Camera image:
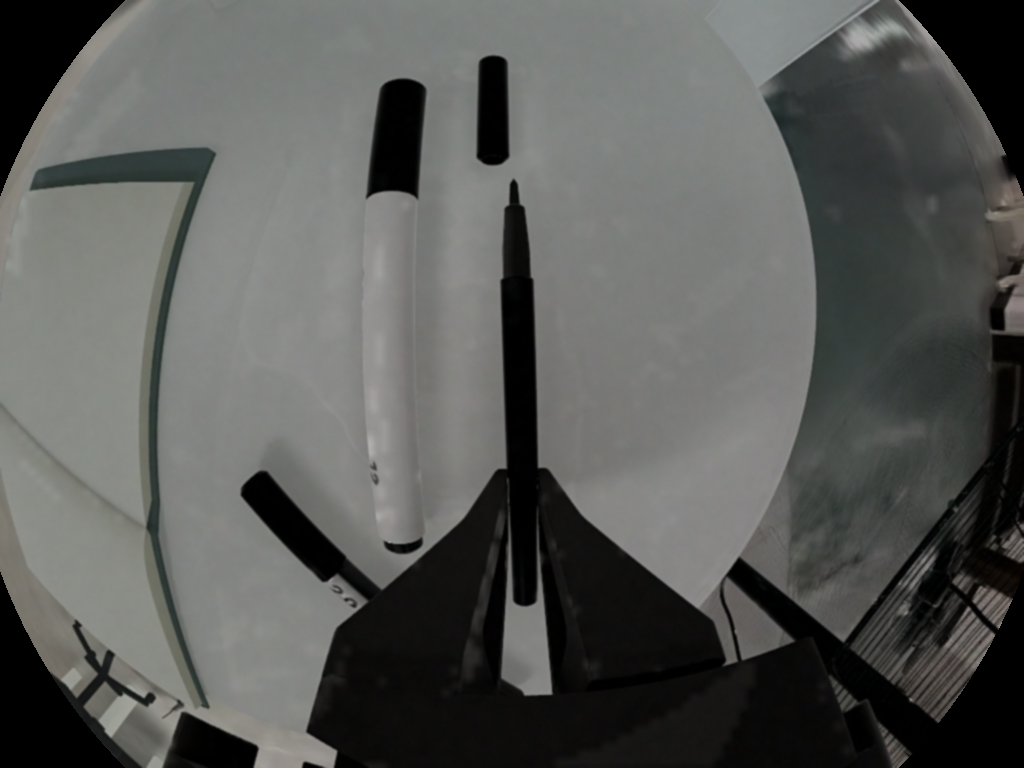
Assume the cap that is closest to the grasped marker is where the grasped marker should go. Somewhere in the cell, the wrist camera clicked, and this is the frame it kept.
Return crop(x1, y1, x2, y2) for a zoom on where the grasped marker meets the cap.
crop(450, 120, 620, 290)
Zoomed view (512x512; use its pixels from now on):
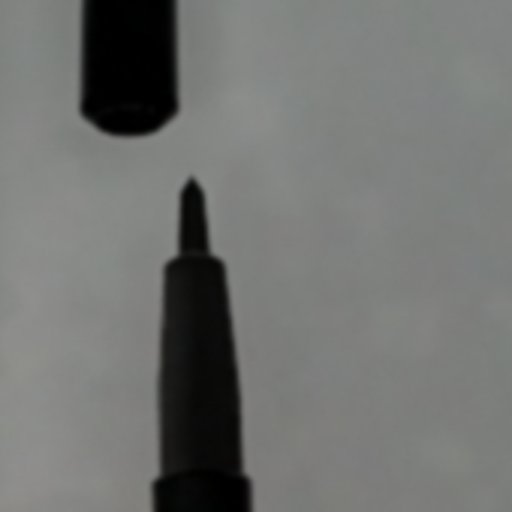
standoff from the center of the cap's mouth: 7 mm
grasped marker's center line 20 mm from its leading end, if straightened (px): x=194, y=361
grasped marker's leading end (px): x=191, y=175
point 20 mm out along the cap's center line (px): x=130, y=299
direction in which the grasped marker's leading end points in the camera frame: [-0.03, -0.99, -0.12]
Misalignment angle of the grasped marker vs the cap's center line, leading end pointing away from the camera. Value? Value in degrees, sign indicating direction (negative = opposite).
-0.6
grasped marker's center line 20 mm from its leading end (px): x=198, y=362
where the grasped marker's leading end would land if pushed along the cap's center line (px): x=190, y=117
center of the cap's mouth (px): x=129, y=121
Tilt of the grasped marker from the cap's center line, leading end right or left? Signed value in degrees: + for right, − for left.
-0.9
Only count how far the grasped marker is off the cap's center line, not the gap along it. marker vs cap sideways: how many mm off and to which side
6 mm, right
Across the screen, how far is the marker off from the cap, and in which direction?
6 mm to the right
